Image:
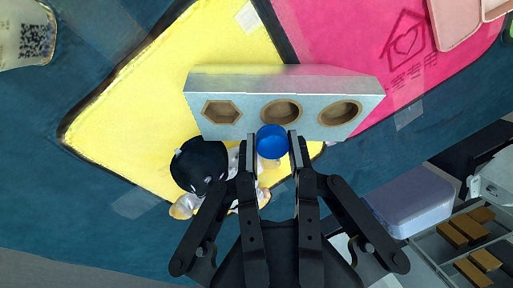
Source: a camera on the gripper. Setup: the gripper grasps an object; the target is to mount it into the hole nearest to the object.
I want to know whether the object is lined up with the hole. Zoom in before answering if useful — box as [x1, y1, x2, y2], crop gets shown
[220, 70, 320, 170]
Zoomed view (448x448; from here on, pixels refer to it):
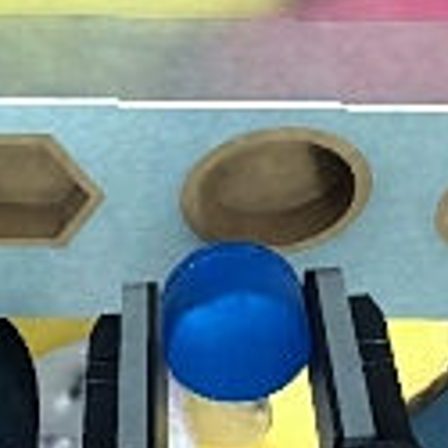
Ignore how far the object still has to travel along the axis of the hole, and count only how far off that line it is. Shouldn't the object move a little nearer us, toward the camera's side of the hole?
Yes
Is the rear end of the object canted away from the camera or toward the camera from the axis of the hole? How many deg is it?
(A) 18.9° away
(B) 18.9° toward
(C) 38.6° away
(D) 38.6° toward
B
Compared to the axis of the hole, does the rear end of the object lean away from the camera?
No
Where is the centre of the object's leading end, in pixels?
(231, 299)
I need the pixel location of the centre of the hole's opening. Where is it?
(275, 198)
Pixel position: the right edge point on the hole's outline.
(356, 188)
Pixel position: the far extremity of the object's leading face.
(238, 352)
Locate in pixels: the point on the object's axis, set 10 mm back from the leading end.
(234, 330)
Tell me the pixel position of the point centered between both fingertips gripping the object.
(233, 327)
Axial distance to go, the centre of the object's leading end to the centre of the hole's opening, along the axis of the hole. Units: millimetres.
20 mm
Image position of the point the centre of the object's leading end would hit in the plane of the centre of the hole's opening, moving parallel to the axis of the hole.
(226, 225)
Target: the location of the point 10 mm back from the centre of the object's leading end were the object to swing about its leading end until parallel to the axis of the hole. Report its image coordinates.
(234, 340)
